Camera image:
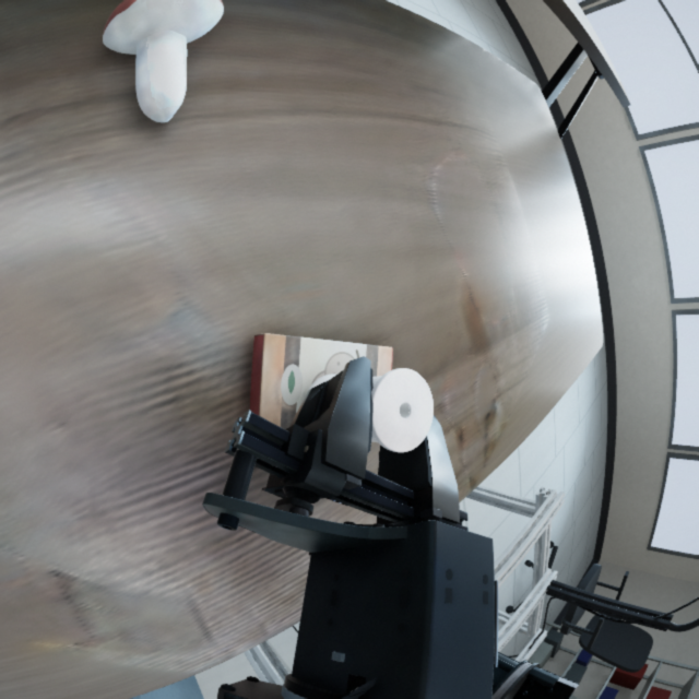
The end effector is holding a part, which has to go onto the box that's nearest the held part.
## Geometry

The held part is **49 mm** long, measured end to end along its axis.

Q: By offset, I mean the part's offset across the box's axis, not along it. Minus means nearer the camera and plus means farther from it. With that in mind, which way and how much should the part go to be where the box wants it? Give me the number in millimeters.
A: +1.8 mm

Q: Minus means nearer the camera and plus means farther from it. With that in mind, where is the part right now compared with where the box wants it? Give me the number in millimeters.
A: -1.8 mm

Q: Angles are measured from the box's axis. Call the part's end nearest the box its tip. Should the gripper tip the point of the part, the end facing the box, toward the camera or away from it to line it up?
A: Toward the camera

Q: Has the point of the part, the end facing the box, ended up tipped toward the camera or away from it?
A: Away from it

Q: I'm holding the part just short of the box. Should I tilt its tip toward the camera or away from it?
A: Toward the camera.

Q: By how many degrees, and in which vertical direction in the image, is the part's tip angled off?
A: 5° down

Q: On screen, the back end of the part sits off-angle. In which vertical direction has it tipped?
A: Up

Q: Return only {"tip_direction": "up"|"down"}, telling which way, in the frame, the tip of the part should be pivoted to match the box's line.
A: {"tip_direction": "up"}

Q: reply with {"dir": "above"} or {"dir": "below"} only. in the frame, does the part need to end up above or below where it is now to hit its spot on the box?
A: {"dir": "above"}

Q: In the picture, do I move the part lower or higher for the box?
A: Move it higher in the picture.
